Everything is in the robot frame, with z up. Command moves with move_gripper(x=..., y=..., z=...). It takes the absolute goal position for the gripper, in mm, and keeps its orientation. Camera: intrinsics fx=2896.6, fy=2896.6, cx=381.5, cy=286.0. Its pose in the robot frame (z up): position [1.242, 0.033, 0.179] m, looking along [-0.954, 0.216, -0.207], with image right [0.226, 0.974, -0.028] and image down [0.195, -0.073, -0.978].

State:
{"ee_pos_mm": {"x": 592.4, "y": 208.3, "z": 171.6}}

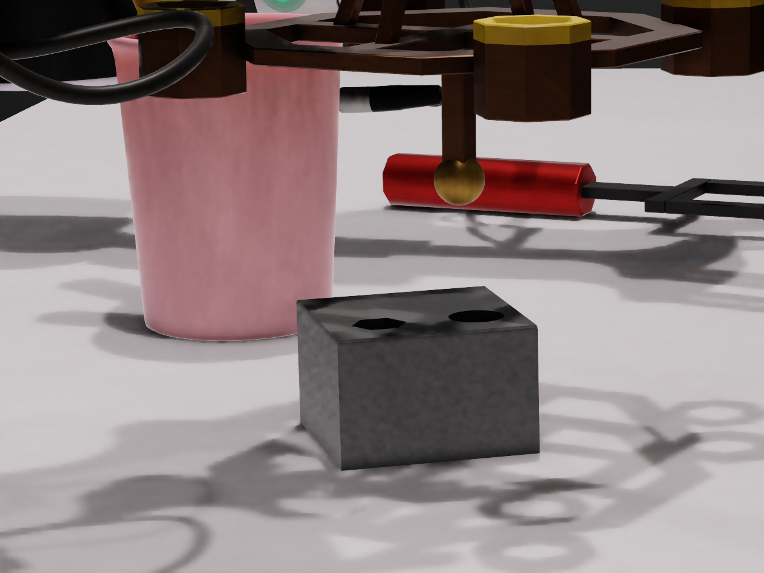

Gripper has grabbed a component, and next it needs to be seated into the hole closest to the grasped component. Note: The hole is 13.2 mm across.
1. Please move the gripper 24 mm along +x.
move_gripper(x=616.4, y=208.3, z=171.6)
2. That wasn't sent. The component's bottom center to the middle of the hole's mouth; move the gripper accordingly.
move_gripper(x=592.2, y=211.8, z=144.7)
